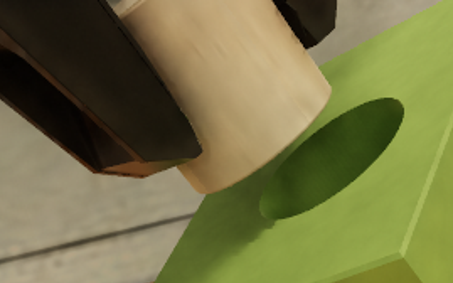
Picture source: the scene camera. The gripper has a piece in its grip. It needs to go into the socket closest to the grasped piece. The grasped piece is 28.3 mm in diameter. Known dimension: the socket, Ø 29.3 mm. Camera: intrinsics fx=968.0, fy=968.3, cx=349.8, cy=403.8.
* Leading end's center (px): (263, 140)
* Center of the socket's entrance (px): (329, 157)
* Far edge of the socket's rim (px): (310, 135)
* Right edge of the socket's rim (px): (399, 100)
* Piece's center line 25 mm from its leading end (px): (166, 9)
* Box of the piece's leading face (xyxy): [196, 86, 332, 196]
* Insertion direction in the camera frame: [0.57, 0.63, 0.53]
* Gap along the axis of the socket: 7.6 mm
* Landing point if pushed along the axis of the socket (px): (290, 174)
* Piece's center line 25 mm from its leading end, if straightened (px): (163, 13)
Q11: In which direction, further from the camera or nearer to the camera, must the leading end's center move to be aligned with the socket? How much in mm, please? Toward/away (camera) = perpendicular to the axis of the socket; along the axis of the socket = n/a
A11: Nearer, 5.4 mm
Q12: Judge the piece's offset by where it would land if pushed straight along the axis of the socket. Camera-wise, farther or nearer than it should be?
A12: Farther
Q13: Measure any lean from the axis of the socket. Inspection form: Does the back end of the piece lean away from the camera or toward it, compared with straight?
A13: The back end leans 4° away from the camera.
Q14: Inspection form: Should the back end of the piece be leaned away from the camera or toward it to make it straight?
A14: The back end should be leaned 4° toward the camera.
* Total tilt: 4°
